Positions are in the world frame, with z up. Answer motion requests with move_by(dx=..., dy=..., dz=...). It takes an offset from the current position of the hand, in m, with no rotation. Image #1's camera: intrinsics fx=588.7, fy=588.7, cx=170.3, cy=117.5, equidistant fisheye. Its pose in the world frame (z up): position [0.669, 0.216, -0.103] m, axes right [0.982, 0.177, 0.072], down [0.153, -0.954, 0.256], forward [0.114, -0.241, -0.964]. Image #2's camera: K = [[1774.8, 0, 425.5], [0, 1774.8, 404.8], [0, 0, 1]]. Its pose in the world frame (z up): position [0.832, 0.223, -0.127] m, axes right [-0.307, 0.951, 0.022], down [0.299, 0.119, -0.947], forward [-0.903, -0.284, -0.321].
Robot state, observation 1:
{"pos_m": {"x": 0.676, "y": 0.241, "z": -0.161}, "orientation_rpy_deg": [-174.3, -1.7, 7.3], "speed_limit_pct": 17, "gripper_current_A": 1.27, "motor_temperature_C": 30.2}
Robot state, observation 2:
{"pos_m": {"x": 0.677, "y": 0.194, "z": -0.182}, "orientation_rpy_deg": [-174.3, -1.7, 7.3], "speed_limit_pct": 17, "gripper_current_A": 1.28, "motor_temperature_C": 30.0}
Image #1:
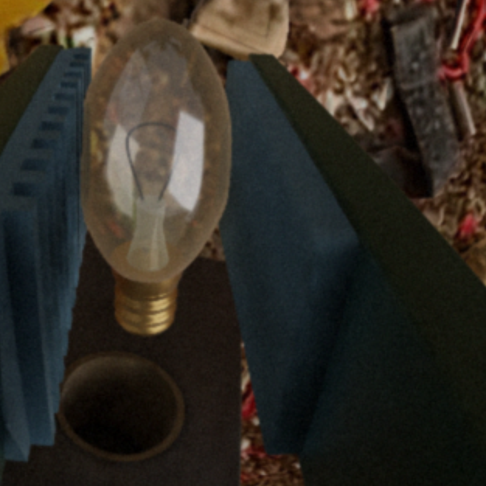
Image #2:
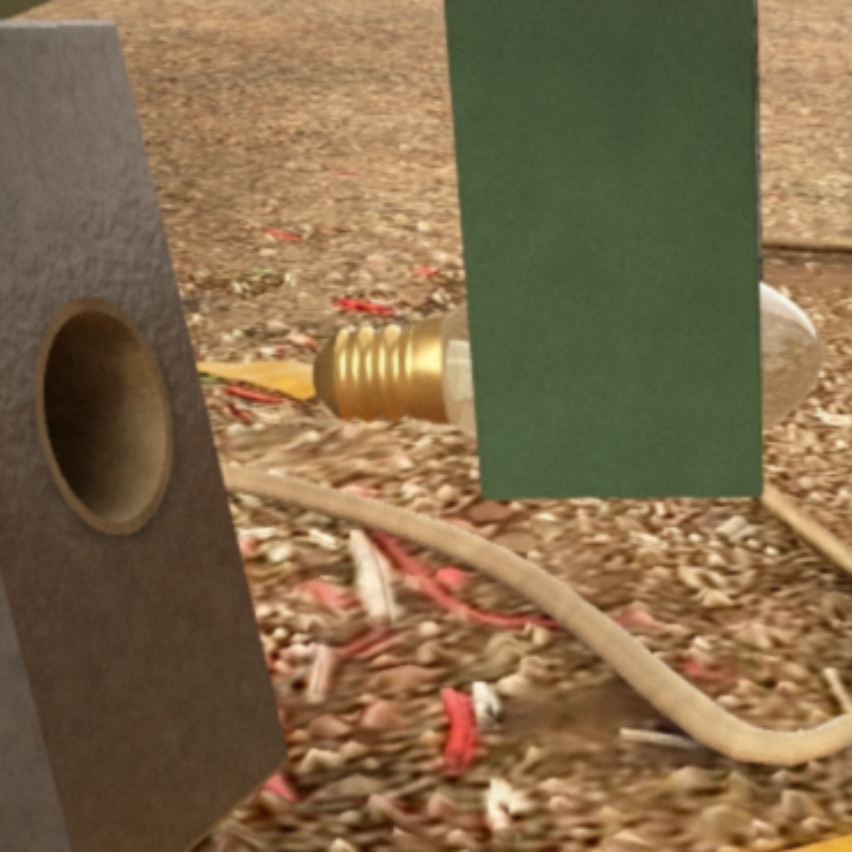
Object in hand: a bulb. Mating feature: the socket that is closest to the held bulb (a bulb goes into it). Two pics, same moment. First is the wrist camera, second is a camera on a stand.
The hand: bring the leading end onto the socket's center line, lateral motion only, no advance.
move_by(dx=0.000, dy=0.000, dz=0.000)
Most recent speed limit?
17%
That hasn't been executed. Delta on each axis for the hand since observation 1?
{"x": 0.001, "y": -0.047, "z": -0.021}
